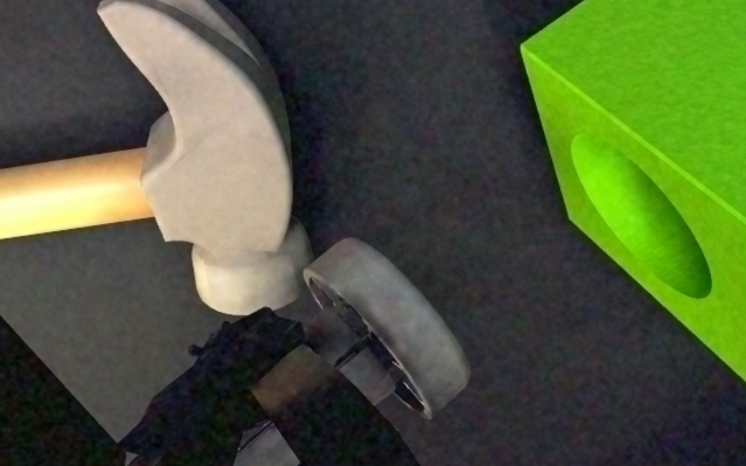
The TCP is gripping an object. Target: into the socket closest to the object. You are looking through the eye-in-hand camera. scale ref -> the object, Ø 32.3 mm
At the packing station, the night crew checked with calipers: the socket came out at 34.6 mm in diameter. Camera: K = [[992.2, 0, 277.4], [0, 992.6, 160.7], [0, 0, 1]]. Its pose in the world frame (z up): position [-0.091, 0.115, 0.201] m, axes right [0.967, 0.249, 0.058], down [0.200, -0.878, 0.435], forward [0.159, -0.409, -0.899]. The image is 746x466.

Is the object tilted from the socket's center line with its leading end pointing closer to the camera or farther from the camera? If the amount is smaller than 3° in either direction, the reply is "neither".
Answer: Farther

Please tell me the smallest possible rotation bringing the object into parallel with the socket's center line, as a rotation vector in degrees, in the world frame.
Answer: [6, -6, 0]

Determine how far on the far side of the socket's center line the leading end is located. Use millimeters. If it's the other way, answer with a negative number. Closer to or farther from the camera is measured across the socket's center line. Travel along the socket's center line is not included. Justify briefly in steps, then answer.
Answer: Leading end at (408, 305), socket at (637, 216)
Gap along the axis ≈ 41.8 mm
Pushed straight in, it lands at (604, 166)
Its miss has a component of 5.6 px closer to the camera
Scale that way ≈ 1.84 px/mm
Offset = 5.6 / 1.84 = 3.0 mm
Answer: -3.0

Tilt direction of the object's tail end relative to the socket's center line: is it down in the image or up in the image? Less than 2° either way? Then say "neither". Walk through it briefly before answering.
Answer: Leading end at (408, 305)
30 mm back along its center line: (274, 423)
If it were straight, that would be at (264, 408)
The difference has a component of 18.1 px down in the image
At about 6.13 px/mm, that's 18.1 / 6.13 = 3.0 mm
Its tail end leans asin(3.0 / 30) = 6° that way, so its leading end points up in the image
Answer: Down
